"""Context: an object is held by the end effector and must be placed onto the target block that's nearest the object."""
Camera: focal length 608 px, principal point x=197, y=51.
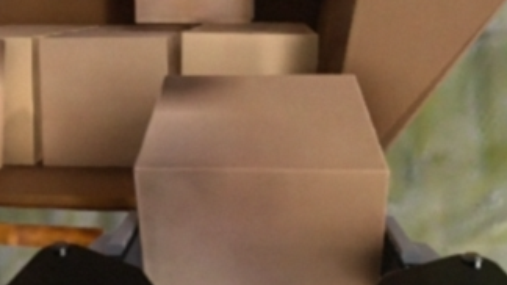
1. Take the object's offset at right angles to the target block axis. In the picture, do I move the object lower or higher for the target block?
Move it higher in the picture.
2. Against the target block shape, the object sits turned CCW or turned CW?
CCW
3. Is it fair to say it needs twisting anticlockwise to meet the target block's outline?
No
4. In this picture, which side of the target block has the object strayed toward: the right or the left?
It has strayed toward the right.
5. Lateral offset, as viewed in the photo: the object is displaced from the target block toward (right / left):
Right
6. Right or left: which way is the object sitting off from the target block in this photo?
right
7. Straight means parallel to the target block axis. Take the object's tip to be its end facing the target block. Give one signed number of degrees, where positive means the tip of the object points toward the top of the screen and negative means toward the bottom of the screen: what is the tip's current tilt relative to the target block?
17
